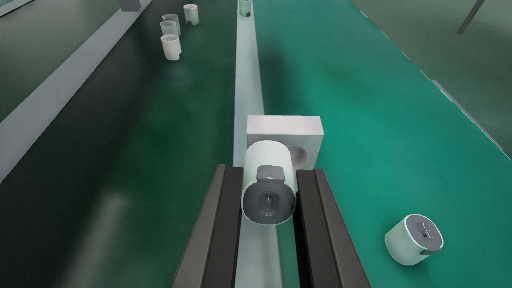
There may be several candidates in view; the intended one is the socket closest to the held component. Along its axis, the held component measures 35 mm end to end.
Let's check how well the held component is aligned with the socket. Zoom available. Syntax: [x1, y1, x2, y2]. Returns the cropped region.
[140, 80, 330, 270]
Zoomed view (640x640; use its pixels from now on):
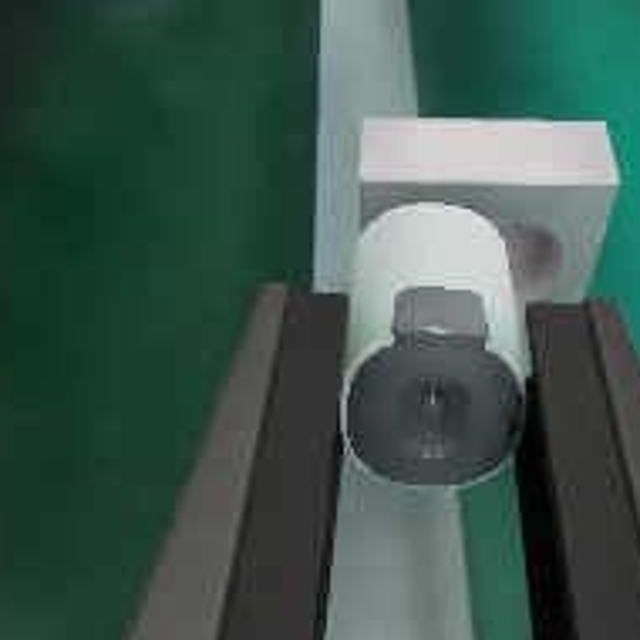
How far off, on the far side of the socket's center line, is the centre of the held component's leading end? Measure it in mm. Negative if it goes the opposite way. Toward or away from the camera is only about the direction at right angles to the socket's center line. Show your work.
Leading end at [429, 277], socket at [491, 269]
Gap along the axis ≈ 15.0 mm
Pushed straight in, it lands at [428, 216]
Its miss has a component of 56.0 px toward the camera
Scale that way ≈ 3.34 px/mm
Offset = 56.0 / 3.34 = 16.8 mm
Answer: -16.8
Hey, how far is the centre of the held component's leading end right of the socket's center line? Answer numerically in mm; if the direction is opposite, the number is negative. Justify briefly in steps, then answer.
Leading end at [429, 277], socket at [491, 269]
Gap along the axis ≈ 15.0 mm
Pushed straight in, it lands at [428, 216]
Its miss has a component of 60.1 px left
Scale that way ≈ 5.11 px/mm
Offset = 60.1 / 5.11 = 11.8 mm
Answer: -11.8
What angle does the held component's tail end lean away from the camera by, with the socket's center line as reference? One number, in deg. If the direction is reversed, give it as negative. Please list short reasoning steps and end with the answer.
If it were straight, the held component would be seen about 51° from end-on
It's seen about 33° from end-on
Its tail end leans 51 - 33 = 18° toward the camera, so its leading end points away from the camera
Answer: -18
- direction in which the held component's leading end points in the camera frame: [0.03, -0.48, 0.88]
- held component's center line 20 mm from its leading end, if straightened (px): [430, 376]
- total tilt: 18°
